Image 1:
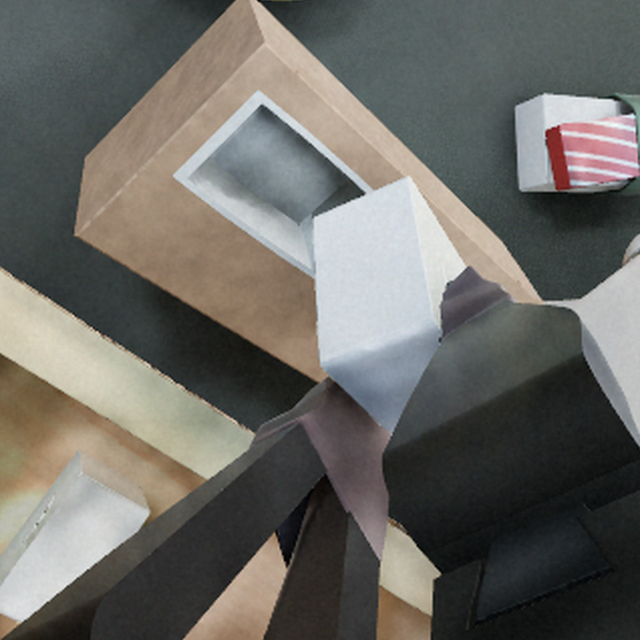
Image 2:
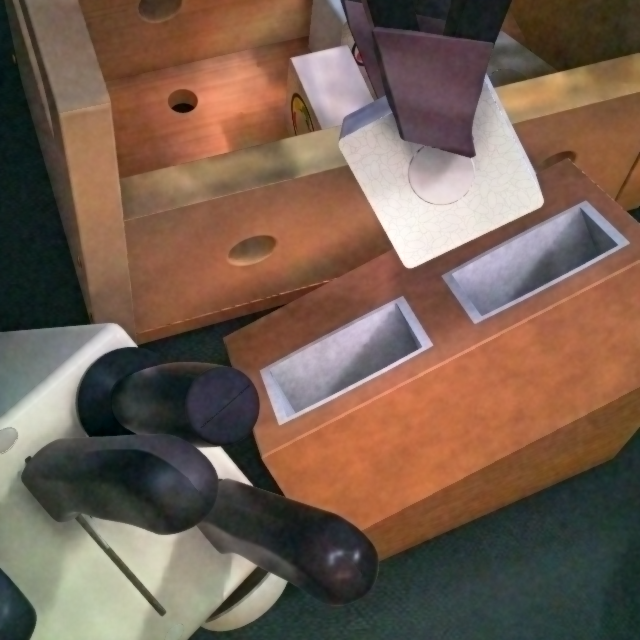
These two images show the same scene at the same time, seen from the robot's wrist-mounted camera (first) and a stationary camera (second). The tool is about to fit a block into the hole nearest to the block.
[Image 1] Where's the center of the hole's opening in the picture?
[289, 193]
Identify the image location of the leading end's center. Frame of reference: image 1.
[399, 250]
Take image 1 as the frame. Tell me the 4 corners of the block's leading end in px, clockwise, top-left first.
[312, 214], [407, 172], [475, 281], [392, 313]
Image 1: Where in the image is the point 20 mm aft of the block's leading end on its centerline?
[410, 322]
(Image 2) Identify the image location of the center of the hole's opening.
[532, 260]
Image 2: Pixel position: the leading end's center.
[473, 223]
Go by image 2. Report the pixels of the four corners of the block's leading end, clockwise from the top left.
[407, 240], [537, 178], [546, 205], [407, 271]
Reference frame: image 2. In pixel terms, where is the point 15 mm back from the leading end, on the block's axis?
[447, 172]
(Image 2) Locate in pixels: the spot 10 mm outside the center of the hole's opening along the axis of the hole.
[521, 231]
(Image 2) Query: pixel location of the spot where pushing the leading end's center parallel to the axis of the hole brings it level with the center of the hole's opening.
[508, 307]
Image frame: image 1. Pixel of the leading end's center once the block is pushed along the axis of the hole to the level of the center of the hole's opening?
[368, 185]
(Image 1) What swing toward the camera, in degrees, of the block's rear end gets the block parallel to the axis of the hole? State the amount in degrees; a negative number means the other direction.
8
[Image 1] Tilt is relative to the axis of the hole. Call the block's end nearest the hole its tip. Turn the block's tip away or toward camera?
away
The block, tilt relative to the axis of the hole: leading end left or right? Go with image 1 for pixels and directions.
right
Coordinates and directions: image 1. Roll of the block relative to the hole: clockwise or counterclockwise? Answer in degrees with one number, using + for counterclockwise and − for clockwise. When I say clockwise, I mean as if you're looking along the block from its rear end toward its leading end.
-13
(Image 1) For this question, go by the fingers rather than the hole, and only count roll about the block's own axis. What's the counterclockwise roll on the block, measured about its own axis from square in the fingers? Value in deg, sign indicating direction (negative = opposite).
-8
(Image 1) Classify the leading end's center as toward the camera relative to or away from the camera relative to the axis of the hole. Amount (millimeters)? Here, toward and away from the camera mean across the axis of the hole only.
5.8 mm away
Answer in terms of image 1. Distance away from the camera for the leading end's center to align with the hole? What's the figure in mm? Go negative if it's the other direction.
-5.8
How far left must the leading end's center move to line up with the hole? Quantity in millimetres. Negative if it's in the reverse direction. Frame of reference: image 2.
-10.5
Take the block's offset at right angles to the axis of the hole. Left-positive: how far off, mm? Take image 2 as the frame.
10.5 mm
